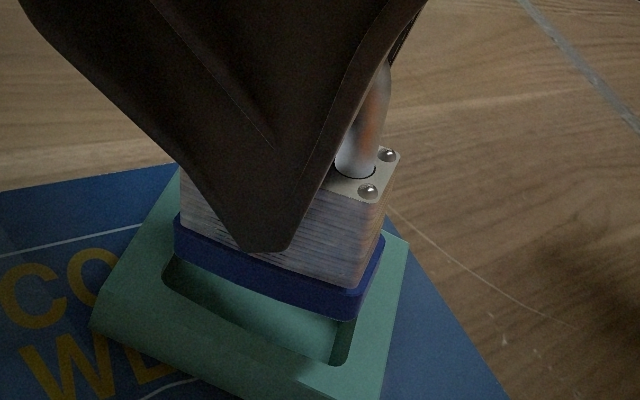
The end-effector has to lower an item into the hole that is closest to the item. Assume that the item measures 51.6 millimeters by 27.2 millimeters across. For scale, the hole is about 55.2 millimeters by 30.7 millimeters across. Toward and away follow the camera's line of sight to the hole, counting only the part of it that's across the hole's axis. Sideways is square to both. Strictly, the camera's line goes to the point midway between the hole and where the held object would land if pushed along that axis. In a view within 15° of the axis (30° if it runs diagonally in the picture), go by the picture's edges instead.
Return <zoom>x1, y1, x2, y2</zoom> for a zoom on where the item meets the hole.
<zoom>50, 40, 410, 400</zoom>
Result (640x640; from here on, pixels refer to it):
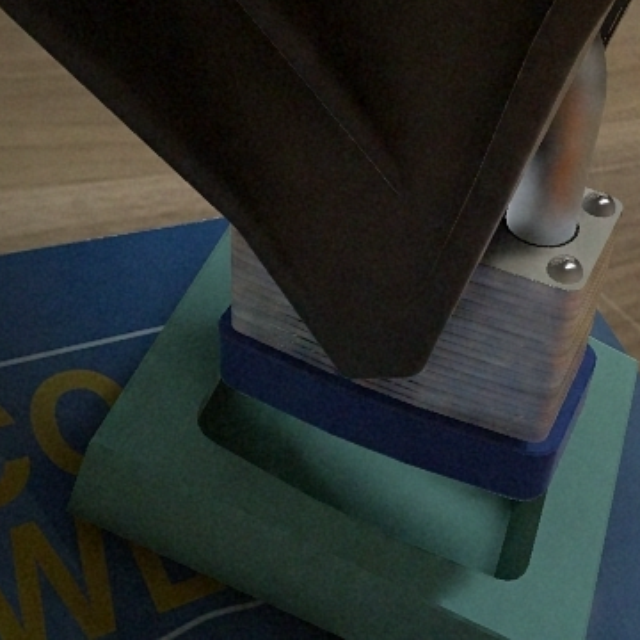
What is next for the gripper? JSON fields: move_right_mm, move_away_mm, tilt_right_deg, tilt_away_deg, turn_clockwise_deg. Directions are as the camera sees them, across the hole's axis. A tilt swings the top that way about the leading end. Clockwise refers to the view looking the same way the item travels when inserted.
{"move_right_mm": 1.8, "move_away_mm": -1.1, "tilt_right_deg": 18, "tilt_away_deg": 0, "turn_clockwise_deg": -8}
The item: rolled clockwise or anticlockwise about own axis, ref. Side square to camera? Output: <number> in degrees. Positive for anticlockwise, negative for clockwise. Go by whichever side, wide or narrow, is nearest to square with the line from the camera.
-18.7
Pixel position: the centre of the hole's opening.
[386, 439]
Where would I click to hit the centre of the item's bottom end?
[403, 393]
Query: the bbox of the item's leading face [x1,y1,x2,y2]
[206, 285, 589, 521]
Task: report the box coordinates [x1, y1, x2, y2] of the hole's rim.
[182, 293, 559, 598]
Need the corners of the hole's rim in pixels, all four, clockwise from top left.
[263, 293], [559, 442], [520, 598], [182, 435]
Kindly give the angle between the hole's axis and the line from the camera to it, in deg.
37.6 deg
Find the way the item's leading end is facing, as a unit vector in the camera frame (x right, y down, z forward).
[-0.13, 0.74, 0.66]
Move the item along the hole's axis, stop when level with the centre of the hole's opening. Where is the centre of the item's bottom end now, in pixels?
[379, 427]
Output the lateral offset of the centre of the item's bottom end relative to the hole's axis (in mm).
2.2 mm
